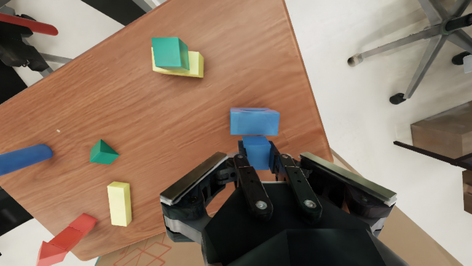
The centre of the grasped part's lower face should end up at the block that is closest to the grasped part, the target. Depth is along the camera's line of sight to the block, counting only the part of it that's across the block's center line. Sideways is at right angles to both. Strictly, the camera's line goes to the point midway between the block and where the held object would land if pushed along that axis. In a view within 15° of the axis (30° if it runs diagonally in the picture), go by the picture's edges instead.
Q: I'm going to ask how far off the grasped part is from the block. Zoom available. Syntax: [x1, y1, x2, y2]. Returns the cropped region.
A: [210, 90, 310, 190]
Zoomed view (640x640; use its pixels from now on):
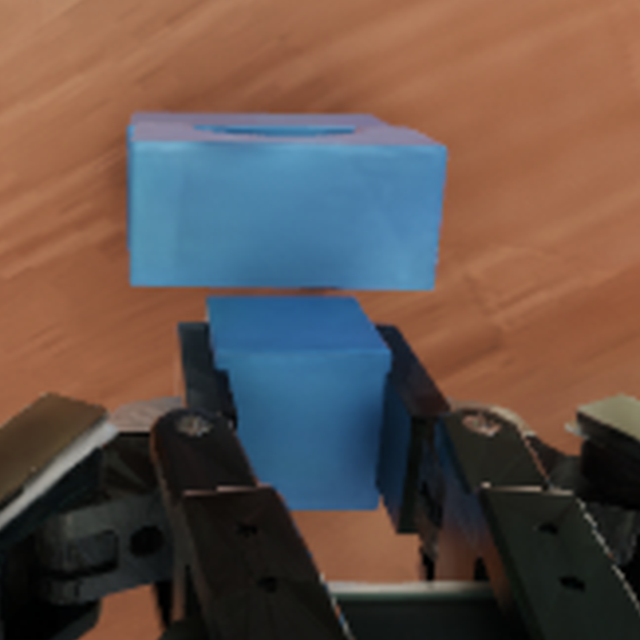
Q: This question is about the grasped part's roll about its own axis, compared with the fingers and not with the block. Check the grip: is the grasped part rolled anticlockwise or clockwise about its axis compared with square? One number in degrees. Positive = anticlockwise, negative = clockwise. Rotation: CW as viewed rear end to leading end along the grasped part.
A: 1
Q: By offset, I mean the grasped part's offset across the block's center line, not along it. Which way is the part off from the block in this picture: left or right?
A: left
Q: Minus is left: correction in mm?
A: 12 mm
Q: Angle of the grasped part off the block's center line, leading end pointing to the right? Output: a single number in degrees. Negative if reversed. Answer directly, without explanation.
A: -1
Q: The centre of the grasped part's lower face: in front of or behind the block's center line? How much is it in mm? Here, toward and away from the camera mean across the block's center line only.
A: 27 mm behind
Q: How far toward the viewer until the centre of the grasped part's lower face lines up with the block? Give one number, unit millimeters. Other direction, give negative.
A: 27
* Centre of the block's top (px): (285, 218)
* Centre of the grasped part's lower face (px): (276, 366)
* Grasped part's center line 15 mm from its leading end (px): (288, 399)
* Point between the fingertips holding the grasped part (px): (282, 370)
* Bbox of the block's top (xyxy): [128, 140, 450, 292]
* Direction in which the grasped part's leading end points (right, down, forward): [-0.03, -0.31, 0.95]
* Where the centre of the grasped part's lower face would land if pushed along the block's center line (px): (274, 357)
